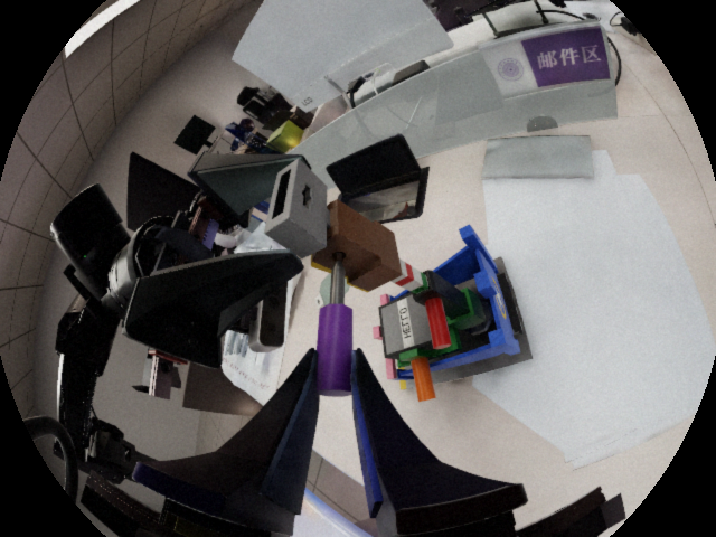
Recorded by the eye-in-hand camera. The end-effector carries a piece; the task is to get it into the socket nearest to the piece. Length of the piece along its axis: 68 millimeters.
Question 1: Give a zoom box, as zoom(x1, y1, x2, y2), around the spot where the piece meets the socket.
zoom(280, 220, 400, 340)
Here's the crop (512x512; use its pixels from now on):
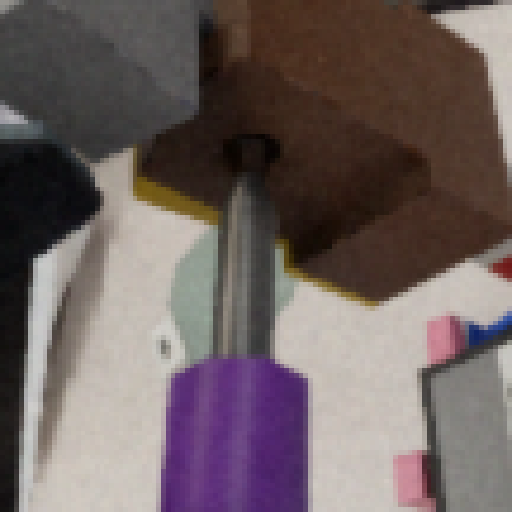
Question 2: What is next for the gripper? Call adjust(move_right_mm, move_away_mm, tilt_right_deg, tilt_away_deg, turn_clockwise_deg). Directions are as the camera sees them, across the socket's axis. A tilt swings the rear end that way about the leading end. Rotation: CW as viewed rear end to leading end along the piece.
adjust(0.2, -3.5, 4, 7, 0)
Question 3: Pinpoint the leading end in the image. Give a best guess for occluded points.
(250,179)
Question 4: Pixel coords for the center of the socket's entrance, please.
(251,155)
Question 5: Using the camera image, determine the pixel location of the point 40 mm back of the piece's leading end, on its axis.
(237,474)
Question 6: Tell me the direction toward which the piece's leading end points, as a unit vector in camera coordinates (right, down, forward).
[-0.01, -0.78, 0.63]
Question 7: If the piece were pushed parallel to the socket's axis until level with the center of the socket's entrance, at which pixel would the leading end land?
(249,172)
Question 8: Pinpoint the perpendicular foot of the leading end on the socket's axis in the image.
(251,163)
